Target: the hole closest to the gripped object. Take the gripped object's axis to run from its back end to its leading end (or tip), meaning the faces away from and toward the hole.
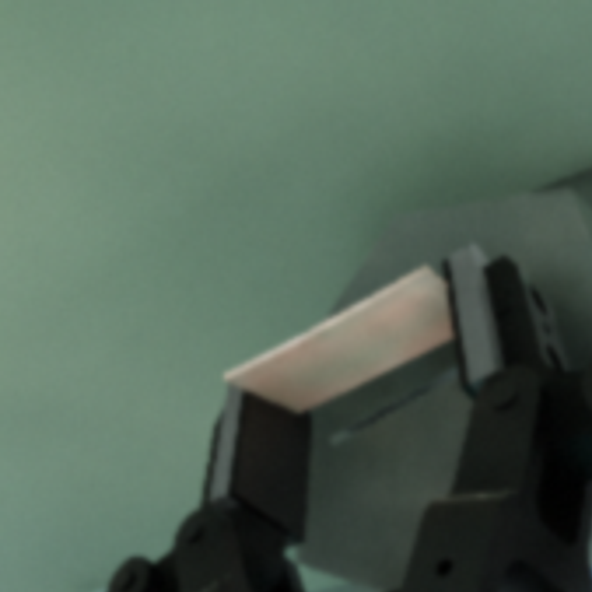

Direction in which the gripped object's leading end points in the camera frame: [0.66, 0.45, 0.61]
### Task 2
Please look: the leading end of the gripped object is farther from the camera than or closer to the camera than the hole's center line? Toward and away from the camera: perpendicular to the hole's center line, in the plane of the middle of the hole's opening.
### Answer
Farther
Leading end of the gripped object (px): (388, 369)
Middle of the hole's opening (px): (430, 386)
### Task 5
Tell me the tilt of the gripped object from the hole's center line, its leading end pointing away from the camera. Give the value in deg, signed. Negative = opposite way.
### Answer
8
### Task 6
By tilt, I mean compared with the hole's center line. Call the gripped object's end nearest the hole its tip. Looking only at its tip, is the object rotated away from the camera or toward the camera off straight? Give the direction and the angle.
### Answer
Away from the camera, 8°
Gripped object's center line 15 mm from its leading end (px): (347, 347)
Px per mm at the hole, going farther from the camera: 3.2
